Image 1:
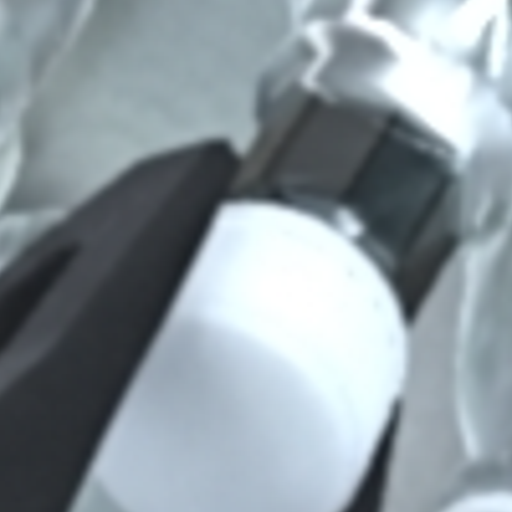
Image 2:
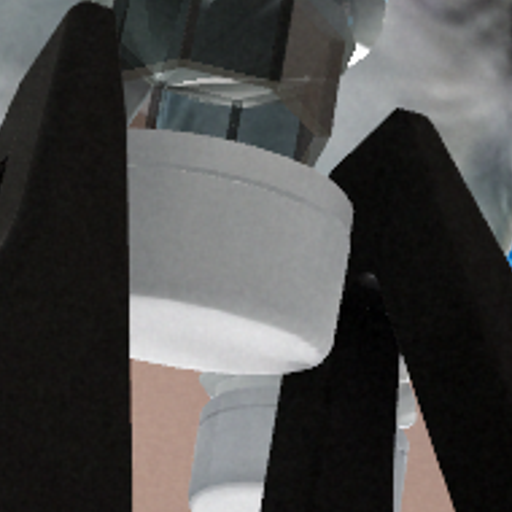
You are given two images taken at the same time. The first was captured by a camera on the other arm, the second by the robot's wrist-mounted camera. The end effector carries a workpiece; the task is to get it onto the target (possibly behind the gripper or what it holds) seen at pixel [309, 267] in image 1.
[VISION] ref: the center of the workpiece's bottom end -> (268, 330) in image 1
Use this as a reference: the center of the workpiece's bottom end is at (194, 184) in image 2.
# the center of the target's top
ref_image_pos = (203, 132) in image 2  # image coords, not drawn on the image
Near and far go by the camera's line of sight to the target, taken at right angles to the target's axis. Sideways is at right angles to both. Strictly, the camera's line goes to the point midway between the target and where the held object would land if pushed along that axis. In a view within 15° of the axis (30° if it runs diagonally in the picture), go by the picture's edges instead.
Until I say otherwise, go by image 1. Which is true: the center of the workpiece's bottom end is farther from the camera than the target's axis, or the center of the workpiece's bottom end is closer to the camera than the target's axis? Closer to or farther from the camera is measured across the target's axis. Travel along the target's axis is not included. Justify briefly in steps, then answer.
Image 1: leading end at (268, 330), target at (309, 267)
Image 2: leading end at (194, 184), target at (203, 132)
Let g be the gap along the axis, d the offset away from image 1's camera, and s the offset to the right in image 1
s ≈ -0.4 mm
In image 1 it looks 6.3 mm out along the axis: 0.83 g + 0.56 d = 6.3
In image 2 it looks 4.8 mm out along the axis: 0.85 g - 0.51 d + 0.1 s = 4.8
Solving: g = 6.6 mm, d = 1.5 mm
=> Farther
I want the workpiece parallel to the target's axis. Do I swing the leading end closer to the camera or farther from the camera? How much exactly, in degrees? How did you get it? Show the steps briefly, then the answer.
If it were straight, the workpiece would be seen about 58° from end-on
It's seen about 45° from end-on
Its back end leans 58 - 45 = 13° closer to the camera, so its leading end points farther from the camera
=> Closer, 13°
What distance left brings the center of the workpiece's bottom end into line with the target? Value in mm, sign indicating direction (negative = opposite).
-0.4
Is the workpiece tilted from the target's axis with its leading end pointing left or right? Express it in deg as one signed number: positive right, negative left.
-2
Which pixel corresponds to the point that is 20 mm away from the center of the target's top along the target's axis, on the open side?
(208, 446)
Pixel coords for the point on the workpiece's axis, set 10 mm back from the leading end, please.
(228, 409)
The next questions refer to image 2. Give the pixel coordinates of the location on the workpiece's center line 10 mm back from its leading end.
(175, 289)
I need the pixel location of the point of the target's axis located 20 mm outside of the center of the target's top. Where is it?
(167, 323)
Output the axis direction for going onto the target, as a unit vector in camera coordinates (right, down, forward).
[0.22, -0.86, 0.46]
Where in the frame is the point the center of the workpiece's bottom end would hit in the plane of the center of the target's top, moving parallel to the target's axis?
(206, 123)
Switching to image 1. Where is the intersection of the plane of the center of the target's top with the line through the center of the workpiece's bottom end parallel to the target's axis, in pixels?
(301, 274)
